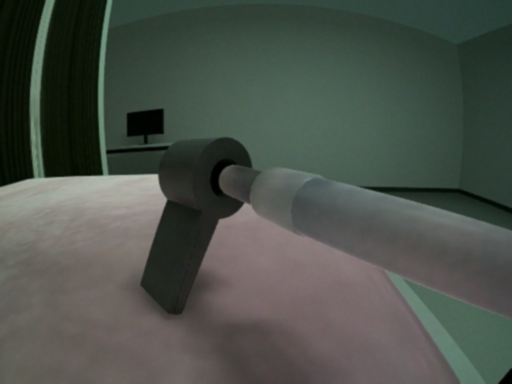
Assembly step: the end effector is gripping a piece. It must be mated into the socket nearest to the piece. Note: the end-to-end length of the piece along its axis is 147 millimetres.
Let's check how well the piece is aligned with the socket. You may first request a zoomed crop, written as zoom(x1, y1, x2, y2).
zoom(160, 100, 350, 290)
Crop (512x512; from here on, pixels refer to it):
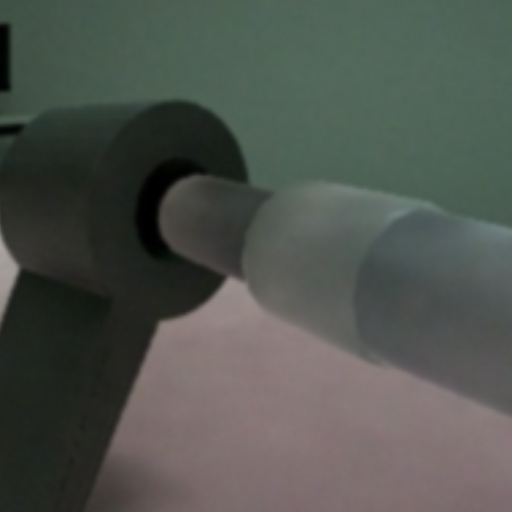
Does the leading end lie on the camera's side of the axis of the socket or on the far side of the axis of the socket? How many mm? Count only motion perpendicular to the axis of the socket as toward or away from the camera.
camera's side, 1 mm
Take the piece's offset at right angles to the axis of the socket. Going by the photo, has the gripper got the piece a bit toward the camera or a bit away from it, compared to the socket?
A bit toward the camera, 1 mm.
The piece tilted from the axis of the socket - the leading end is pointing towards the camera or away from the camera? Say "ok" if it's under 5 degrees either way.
away
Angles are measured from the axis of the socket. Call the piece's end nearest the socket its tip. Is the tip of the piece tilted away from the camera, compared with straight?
Yes
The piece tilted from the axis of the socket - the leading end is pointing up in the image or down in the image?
up
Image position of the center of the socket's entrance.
[178, 211]
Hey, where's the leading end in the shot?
[189, 214]
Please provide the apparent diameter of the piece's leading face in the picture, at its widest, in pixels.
81 px
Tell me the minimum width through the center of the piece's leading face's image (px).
67 px
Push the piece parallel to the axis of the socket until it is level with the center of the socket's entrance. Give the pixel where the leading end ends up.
[172, 211]
